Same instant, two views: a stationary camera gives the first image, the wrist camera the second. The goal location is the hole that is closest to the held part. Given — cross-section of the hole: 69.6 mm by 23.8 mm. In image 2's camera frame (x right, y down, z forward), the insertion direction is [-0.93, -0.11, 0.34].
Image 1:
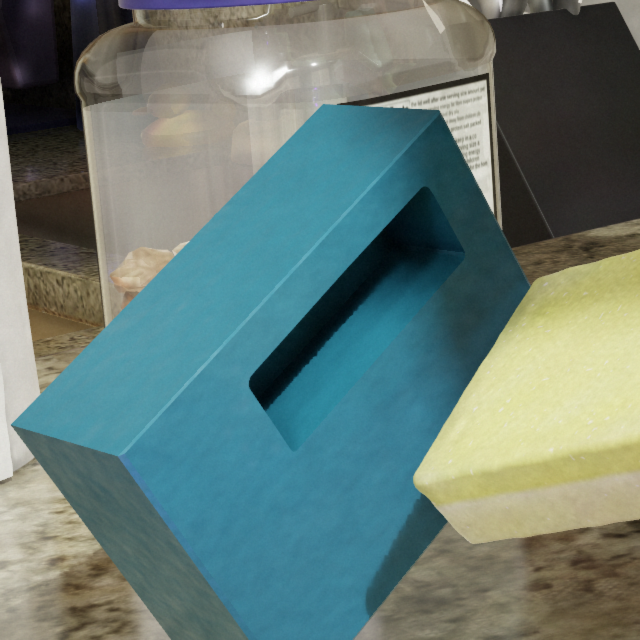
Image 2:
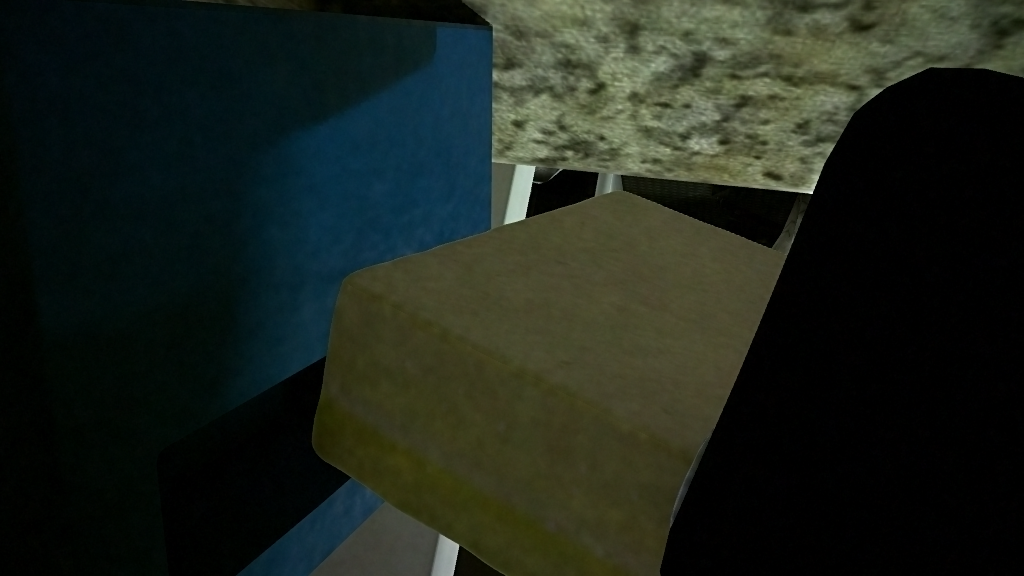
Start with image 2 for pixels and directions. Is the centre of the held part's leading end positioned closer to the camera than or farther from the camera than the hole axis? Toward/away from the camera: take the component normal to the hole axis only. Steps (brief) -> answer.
Image 2: leading end at (488, 291), hole at (326, 429)
Image 1: leading end at (500, 406), hole at (361, 315)
Let g be the gap along the axis, d the offset away from image 2's camera, and s the offset downward in image 2
s ≈ -23.1 mm
In image 2 it looks 16.8 mm out along the axis: 0.86 g + 0.5 d + 0.05 s = 16.8
In image 1 it looks 34.9 mm out along the axis: 0.69 g - 0.65 d - 0.32 s = 34.9
Solving: g = 28.1 mm, d = -12.5 mm
Answer: closer

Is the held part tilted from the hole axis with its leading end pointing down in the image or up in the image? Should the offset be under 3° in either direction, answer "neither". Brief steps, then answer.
Leading end at (488, 291)
30 mm back along its center line: (691, 392)
If it were straight, that would be at (715, 318)
The difference has a component of 76.8 px down in the image
At about 8.23 px/mm, that's 76.8 / 8.23 = 9.3 mm
Its tail end leans asin(9.3 / 30) = 18° that way, so its leading end points up in the image
Answer: up

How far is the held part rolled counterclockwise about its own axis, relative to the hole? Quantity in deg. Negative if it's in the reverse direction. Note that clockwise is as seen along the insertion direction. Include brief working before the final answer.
Across its leading end, its midline runs from (470, 360) to (507, 217)
Matched to the hole, that would run from (469, 361) to (508, 217)
So it's rolled about 1° counterclockwise
Answer: +1

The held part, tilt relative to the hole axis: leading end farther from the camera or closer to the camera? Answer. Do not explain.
farther

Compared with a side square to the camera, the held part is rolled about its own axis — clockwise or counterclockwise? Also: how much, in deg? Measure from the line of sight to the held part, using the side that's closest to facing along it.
26° counterclockwise

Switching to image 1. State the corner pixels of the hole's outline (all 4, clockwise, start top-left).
(426, 180), (467, 256), (293, 455), (245, 380)

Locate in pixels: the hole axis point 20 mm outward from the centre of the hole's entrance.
(421, 325)

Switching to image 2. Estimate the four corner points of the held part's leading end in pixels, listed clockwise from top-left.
(330, 271), (613, 185), (576, 303), (298, 453)

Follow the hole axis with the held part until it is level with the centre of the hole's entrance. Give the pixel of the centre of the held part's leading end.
(309, 270)

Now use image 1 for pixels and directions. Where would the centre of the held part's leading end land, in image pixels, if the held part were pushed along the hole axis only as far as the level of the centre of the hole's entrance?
(414, 388)
